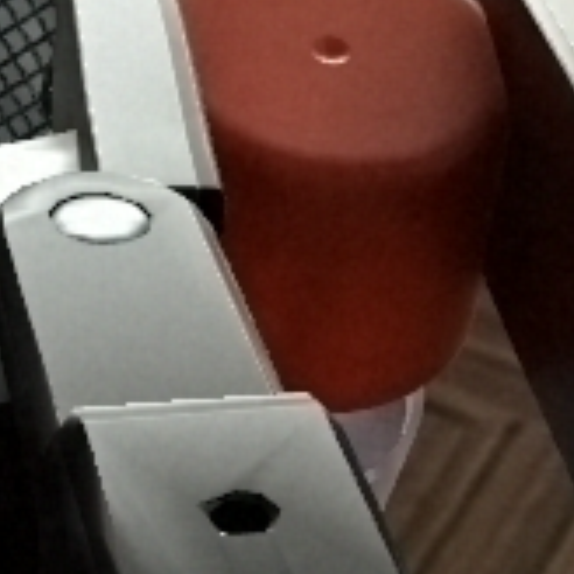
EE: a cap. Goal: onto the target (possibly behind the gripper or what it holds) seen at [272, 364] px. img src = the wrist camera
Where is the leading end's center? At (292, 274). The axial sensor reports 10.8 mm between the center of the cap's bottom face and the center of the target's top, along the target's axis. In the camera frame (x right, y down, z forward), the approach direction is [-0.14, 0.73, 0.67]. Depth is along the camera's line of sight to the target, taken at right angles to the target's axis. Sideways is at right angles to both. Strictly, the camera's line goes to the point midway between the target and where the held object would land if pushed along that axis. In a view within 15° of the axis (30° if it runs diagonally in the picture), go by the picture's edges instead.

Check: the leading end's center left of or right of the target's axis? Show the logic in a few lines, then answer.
Leading end at (292, 274), target at (272, 364)
Gap along the axis ≈ 10.8 mm
Pushed straight on, it lands at (260, 363)
Its miss has a component of 10.9 px left
Scale that way ≈ 13.57 px/mm
Offset = 10.9 / 13.57 = 0.8 mm
So: left
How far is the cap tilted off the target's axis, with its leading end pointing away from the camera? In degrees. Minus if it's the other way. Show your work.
If it were straight, the cap would be seen about 40° from end-on
It's seen about 44° from end-on
Its back end leans 44 - 40 = 4° away from the camera, so its leading end points toward the camera
So: -4
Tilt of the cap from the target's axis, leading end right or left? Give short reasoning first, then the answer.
Leading end at (292, 274)
20 mm back along its center line: (328, 66)
If it were straight, that would be at (357, 89)
The difference has a component of 35.7 px left
At about 15.18 px/mm, that's 35.7 / 15.18 = 2.4 mm
Its back end leans asin(2.4 / 20) = 7° that way, so its leading end points right
So: right
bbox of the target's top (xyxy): [119, 239, 425, 501]
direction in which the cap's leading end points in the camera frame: [-0.05, 0.80, 0.60]
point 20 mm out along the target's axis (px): (333, 194)
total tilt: 8°
